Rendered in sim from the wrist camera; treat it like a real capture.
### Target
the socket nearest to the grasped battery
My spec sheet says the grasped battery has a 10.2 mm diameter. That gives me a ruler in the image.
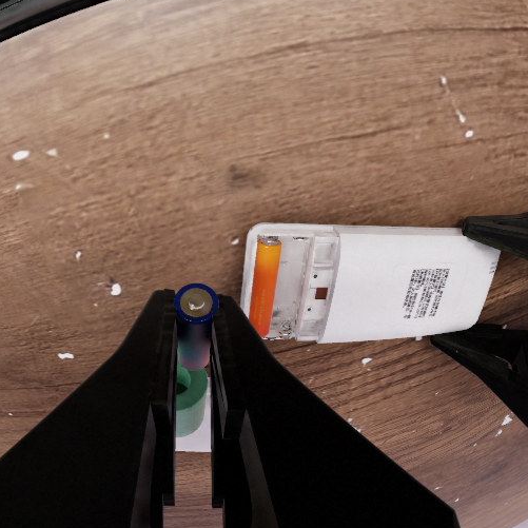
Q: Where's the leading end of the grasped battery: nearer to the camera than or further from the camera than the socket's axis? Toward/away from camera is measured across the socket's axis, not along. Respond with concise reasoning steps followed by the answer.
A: Leading end at (193, 356), socket at (173, 379)
Gap along the axis ≈ 10.2 mm
Pushed straight in, it lands at (193, 369)
Its miss has a component of 10.0 px further from the camera
Scale that way ≈ 2.6 px/mm
Offset = 10.0 / 2.6 = 3.8 mm
So: further
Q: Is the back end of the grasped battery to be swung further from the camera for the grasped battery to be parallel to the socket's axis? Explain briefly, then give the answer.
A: Leading end at (193, 356)
30 mm back along its center line: (195, 323)
If it were straight, that would be at (194, 306)
The difference has a component of 16.6 px nearer to the camera
At about 3.25 px/mm, that's 16.6 / 3.25 = 5.1 mm
Its back end leans asin(5.1 / 30) = 10° that way, so its leading end points further from the camera
So: yes
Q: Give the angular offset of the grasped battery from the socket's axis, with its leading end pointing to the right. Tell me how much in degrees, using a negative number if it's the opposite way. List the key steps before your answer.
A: Leading end at (193, 356)
30 mm back along its center line: (195, 323)
If it were straight, that would be at (194, 306)
The difference has a component of 0.4 px to the left
At about 3.88 px/mm, that's 0.4 / 3.88 = 0.1 mm
Its back end leans asin(0.1 / 30) = 0° that way
So: 0
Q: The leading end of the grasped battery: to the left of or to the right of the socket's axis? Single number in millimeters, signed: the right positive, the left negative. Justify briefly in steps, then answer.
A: Leading end at (193, 356), socket at (173, 379)
Gap along the axis ≈ 10.2 mm
Pushed straight in, it lands at (193, 369)
Its miss has a component of 20.2 px to the right
Scale that way ≈ 2.92 px/mm
Offset = 20.2 / 2.92 = 6.9 mm
So: 6.9
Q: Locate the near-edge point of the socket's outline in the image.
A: (173, 395)
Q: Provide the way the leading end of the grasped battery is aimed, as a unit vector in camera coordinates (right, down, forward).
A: [-0.03, 0.61, 0.79]
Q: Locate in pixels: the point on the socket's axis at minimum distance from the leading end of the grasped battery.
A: (172, 367)
